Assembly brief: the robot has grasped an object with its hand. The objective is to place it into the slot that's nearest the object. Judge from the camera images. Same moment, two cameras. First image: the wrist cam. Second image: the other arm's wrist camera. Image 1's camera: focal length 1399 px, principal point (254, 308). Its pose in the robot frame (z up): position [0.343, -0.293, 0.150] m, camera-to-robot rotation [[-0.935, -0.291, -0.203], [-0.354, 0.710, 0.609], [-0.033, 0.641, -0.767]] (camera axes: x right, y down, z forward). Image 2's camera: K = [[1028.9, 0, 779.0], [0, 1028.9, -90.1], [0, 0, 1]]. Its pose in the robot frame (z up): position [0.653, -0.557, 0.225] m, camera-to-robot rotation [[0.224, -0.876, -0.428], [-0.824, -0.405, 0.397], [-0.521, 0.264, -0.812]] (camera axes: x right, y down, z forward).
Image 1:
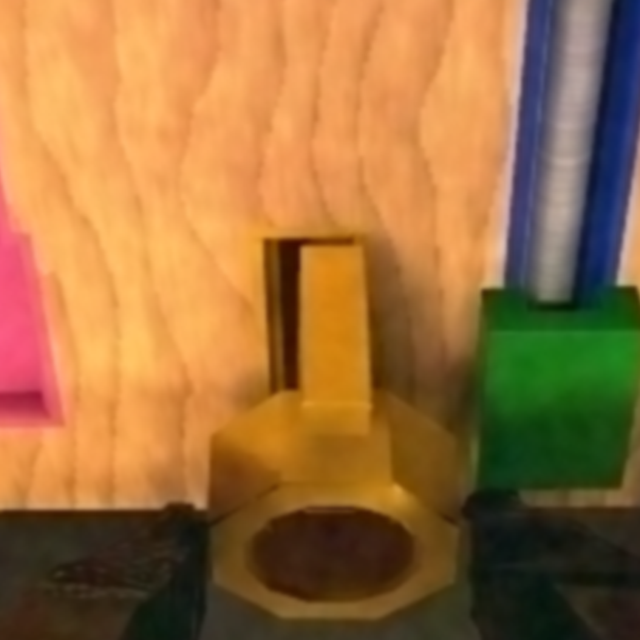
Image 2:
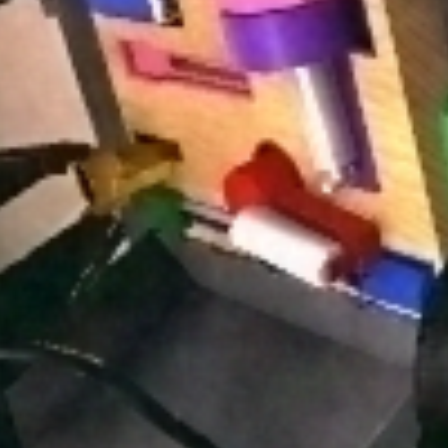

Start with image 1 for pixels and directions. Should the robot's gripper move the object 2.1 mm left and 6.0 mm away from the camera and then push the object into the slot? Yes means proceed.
No. Swing the object's back end 8° towards the camera, pivoting on its leading end. Then make that move, and push it straight in.

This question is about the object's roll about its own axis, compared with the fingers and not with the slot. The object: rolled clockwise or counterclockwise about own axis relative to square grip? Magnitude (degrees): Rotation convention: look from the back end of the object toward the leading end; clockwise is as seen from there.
1° clockwise
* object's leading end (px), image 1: (328, 351)
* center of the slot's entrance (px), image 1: (311, 366)
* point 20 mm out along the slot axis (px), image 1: (311, 486)
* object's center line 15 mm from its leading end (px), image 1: (330, 455)
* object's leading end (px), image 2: (156, 157)
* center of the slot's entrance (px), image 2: (157, 146)
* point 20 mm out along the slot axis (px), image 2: (111, 167)
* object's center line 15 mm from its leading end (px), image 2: (119, 172)
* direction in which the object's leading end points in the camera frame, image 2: [0.63, -0.27, 0.73]
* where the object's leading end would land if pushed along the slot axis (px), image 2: (165, 153)
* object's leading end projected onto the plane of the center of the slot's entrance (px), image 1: (328, 329)

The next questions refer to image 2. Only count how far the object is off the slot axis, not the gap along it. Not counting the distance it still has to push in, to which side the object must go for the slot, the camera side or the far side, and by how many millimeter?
To the far side, 4.8 mm.

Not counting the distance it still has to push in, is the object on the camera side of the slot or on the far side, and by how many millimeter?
On the camera side, 4.8 mm.
